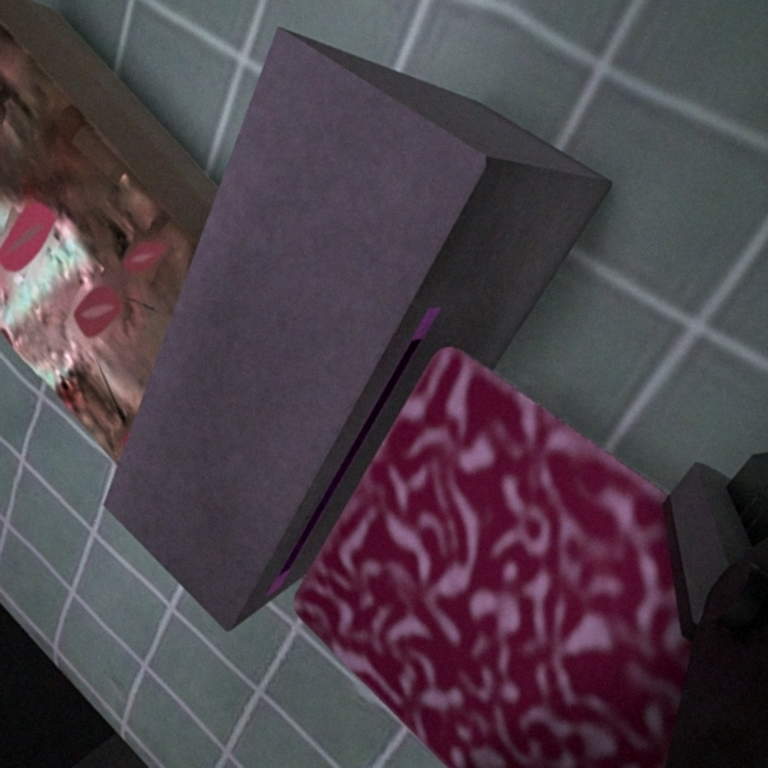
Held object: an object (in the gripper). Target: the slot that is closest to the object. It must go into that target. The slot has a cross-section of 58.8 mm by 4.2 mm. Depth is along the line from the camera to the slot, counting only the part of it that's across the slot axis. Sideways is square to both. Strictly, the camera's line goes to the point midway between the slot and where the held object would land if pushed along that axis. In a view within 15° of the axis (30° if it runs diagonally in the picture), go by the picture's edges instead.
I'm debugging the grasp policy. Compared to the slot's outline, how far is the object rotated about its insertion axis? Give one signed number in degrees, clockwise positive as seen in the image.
8°
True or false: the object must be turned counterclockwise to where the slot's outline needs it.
True
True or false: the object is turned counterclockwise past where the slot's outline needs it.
False
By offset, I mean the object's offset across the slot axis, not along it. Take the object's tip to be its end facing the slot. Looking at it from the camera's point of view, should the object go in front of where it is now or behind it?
behind
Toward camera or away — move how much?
8.7 mm away from the camera.
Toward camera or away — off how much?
8.7 mm toward the camera.
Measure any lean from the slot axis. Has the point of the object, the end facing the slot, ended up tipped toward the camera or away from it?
Away from it
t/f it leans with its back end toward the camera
true
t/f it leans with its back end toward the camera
true
